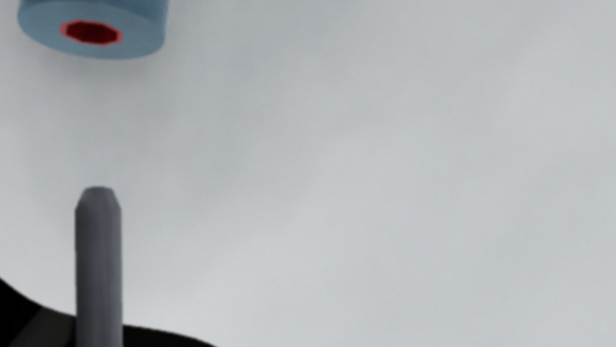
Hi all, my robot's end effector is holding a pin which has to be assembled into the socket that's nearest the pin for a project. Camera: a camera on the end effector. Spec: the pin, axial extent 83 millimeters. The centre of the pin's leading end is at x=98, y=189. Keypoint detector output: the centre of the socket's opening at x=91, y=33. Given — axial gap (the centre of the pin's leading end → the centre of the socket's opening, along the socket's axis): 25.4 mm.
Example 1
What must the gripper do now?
Swing the pin's tail end 7° to the left and 5° away from the viewer, pivoting on its leading end. Shift the pin 4.3 mm to the left. Then push it straight in.
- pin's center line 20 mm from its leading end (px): x=99, y=305
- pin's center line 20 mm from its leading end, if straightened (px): x=84, y=304
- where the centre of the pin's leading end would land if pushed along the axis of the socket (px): x=116, y=36
